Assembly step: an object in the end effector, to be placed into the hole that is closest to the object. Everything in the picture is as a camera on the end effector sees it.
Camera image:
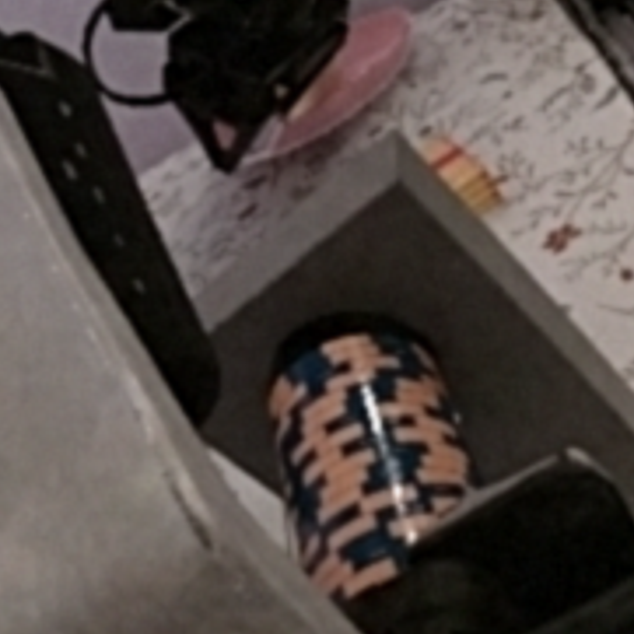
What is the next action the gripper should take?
Tilt the object's rear end 14° to the left and 6° nearer to the camera, pivoting on its leading end. Then slide it straight in.
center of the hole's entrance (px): (356, 385)
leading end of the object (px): (355, 401)
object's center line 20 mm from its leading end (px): (376, 467)
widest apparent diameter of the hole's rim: 177 px
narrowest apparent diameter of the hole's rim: 138 px
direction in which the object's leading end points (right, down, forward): [-0.22, -0.64, 0.73]
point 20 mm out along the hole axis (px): (354, 443)
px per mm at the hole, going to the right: 4.3
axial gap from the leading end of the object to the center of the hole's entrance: 6.0 mm
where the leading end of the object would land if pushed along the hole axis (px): (355, 384)
